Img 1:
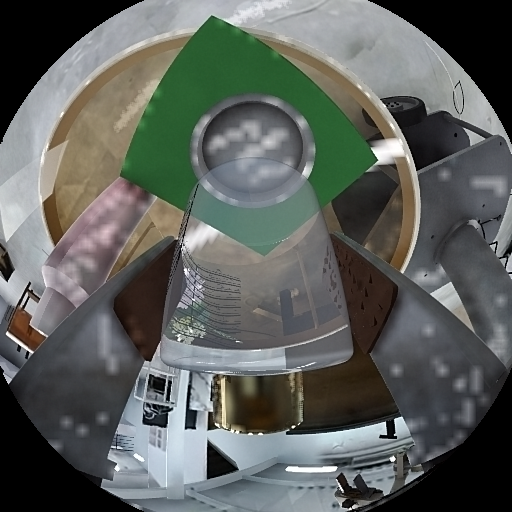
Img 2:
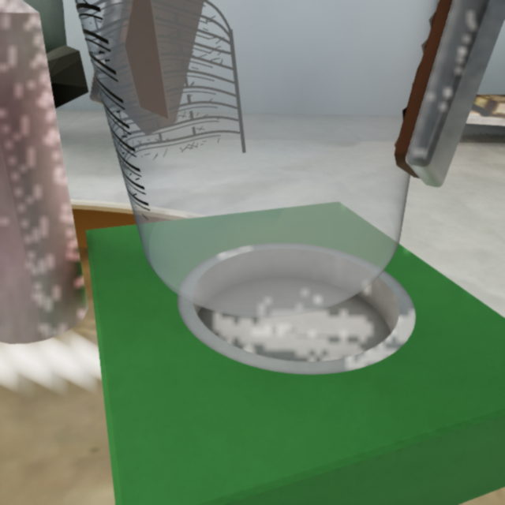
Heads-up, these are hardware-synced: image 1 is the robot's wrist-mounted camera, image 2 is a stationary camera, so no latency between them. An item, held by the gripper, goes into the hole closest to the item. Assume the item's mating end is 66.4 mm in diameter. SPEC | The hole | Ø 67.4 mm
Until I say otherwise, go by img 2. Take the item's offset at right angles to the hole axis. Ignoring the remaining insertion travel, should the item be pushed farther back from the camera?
Yes.

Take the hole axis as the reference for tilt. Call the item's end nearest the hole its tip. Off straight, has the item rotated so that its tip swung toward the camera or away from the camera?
Away from the camera

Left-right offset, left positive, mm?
8.5 mm

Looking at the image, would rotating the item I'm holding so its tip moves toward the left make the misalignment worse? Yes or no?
No

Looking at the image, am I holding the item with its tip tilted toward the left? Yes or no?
No
